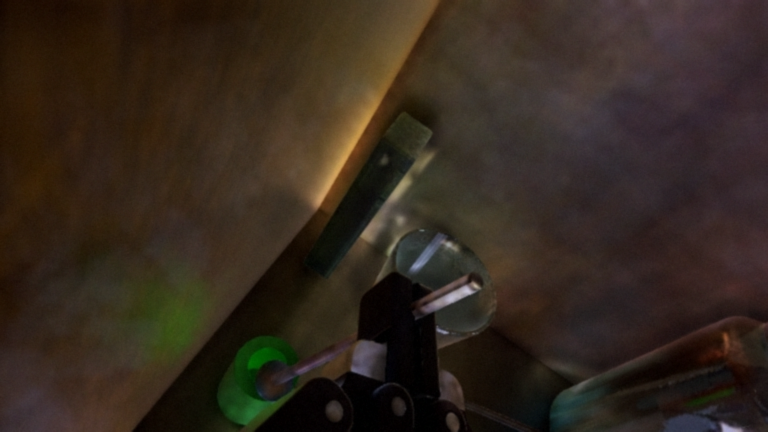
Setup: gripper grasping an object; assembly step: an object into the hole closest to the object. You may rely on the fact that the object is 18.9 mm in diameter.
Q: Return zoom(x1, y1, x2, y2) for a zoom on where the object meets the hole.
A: zoom(210, 262, 380, 432)
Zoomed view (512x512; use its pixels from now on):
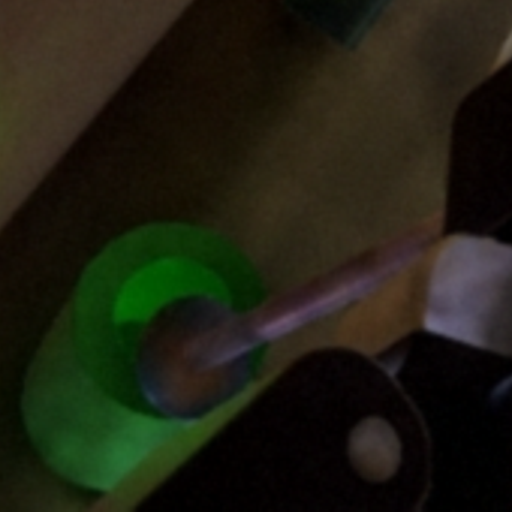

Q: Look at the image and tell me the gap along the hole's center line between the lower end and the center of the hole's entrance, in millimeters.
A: 4

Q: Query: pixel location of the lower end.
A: (192, 357)

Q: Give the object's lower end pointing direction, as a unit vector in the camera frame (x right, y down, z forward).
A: [-0.58, 0.46, 0.68]

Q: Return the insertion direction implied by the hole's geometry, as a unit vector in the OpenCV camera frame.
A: [-0.45, 0.59, 0.67]

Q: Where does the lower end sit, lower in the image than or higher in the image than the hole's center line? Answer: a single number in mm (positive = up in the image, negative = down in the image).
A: -8

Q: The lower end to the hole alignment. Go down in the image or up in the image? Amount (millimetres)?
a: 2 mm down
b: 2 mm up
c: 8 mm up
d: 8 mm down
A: c

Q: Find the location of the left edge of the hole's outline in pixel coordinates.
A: (115, 305)

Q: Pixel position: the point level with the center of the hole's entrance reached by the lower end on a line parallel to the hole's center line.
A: (184, 366)

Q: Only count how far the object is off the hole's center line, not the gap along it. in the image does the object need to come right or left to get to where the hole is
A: left

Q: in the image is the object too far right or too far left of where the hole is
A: too far right

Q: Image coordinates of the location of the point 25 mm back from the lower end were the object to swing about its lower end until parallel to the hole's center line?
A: (240, 300)

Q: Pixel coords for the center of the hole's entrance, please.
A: (175, 316)

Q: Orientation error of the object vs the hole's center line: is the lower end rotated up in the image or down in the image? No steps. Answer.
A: Up

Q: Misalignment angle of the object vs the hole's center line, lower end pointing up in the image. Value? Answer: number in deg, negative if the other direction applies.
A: 6.3
